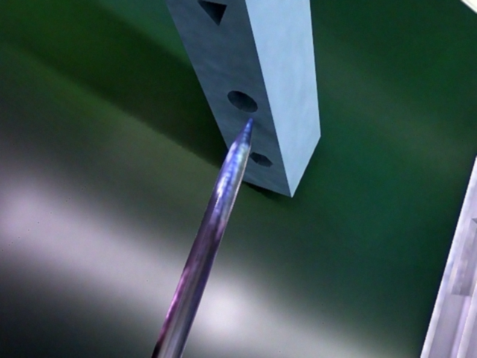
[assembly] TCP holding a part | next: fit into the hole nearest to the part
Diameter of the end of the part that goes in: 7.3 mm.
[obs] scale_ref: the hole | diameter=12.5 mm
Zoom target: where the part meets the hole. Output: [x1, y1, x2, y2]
[170, 50, 300, 180]
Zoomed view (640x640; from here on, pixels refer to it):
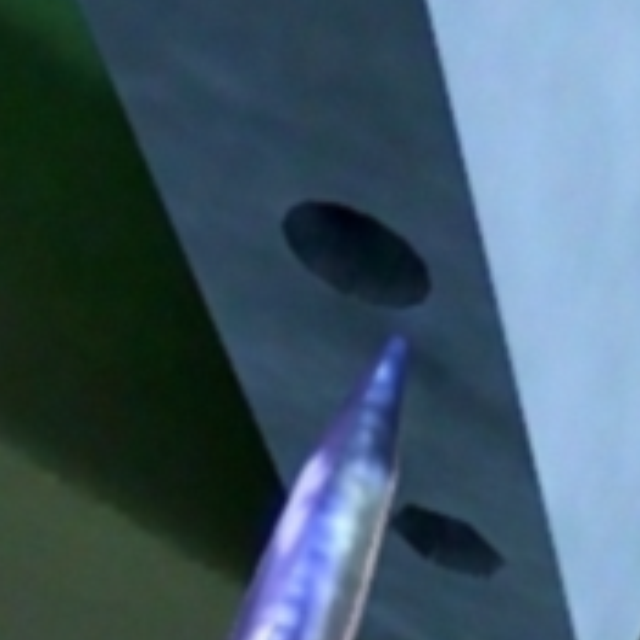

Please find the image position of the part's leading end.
x=396, y=343

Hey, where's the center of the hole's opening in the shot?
x=356, y=256

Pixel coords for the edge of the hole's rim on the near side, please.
x=375, y=218

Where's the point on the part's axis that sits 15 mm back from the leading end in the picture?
x=341, y=499

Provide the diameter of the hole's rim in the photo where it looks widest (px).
164

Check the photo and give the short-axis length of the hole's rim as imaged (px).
80

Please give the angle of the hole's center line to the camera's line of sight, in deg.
61.0

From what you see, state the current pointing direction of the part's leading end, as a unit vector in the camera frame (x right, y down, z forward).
[0.29, -0.84, 0.45]

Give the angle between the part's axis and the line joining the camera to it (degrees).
55.5

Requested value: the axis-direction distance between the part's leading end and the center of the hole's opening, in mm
0.5

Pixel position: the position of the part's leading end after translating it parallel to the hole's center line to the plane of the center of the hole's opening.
x=398, y=338

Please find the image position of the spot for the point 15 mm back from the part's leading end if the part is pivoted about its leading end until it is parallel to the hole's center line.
x=313, y=498

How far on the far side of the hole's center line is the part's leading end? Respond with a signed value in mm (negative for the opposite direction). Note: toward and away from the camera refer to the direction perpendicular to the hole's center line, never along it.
8.2

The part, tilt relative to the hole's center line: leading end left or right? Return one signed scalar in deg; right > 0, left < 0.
-7.1

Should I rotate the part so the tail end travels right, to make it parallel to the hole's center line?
No

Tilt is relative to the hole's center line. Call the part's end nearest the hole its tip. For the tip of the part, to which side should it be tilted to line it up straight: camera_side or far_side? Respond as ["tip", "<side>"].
["tip", "camera_side"]

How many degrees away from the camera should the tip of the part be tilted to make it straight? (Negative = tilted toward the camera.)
-7.4°
